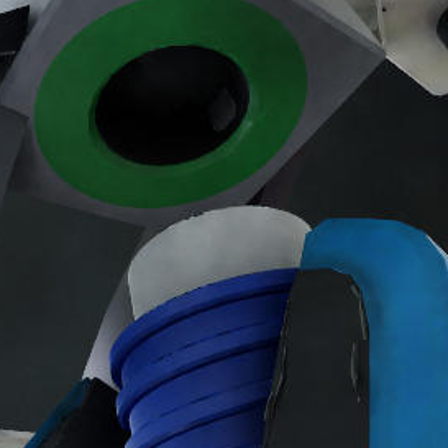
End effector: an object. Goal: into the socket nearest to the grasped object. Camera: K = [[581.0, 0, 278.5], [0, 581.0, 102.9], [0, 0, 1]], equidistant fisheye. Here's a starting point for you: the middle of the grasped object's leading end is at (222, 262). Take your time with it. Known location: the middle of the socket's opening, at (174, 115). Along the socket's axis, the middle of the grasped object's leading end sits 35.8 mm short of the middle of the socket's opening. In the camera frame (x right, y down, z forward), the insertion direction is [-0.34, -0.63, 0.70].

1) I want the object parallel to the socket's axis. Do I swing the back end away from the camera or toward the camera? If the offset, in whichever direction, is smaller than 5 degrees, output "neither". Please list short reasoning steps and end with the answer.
If it were straight, the object would be seen about 58° from end-on
It's seen about 59° from end-on
Its back end leans 59 - 58 = 1° away from the camera, so its leading end points toward the camera
So: neither
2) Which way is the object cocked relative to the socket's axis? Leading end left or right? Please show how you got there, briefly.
Leading end at (222, 262)
20 mm back along its center line: (253, 369)
If it were straight, that would be at (260, 366)
The difference has a component of 7.8 px left
At about 6.66 px/mm, that's 7.8 / 6.66 = 1.2 mm
Its back end leans asin(1.2 / 20) = 3° that way, so its leading end points right
So: Right
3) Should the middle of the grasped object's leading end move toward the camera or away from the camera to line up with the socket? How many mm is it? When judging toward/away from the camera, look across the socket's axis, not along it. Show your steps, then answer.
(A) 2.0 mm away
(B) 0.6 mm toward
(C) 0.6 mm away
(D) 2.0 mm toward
Leading end at (222, 262), socket at (174, 115)
Gap along the axis ≈ 35.8 mm
Pushed straight in, it lands at (175, 123)
Its miss has a component of 7.0 px away from the camera
Scale that way ≈ 3.53 px/mm
Offset = 7.0 / 3.53 = 2.0 mm
So: D
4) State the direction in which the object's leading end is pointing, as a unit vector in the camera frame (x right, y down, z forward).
[-0.28, -0.66, 0.70]
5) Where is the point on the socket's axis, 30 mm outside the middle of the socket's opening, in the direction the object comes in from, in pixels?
(212, 229)
